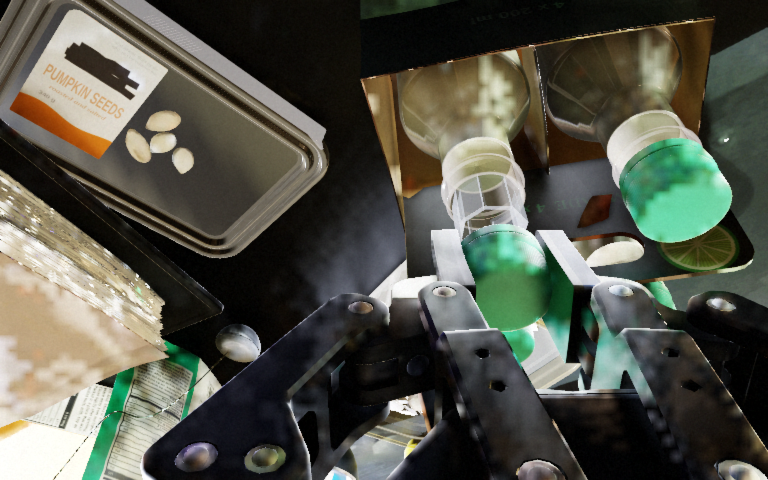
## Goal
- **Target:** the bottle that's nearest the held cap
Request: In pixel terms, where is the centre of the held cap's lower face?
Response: [496, 258]

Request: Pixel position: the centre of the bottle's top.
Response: [492, 231]

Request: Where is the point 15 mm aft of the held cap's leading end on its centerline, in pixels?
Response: [505, 294]

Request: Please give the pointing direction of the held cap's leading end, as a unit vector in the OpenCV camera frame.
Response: [0.00, -0.61, 0.79]

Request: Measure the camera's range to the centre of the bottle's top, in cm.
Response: 17.2 cm

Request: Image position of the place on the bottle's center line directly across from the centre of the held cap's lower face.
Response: [495, 246]

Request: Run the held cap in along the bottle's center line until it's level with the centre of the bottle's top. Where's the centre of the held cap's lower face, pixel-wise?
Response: [493, 243]

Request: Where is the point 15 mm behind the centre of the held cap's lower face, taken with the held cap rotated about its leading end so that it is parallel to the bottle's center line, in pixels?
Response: [505, 299]

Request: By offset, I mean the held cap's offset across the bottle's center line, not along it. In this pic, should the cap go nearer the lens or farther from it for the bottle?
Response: Nearer

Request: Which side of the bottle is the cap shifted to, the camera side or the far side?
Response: The far side, 5 mm.

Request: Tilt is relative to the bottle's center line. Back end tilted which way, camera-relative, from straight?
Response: Toward the camera.

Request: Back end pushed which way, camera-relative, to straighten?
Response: Away from the camera.

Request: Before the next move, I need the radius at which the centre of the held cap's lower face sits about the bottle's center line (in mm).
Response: 5 mm
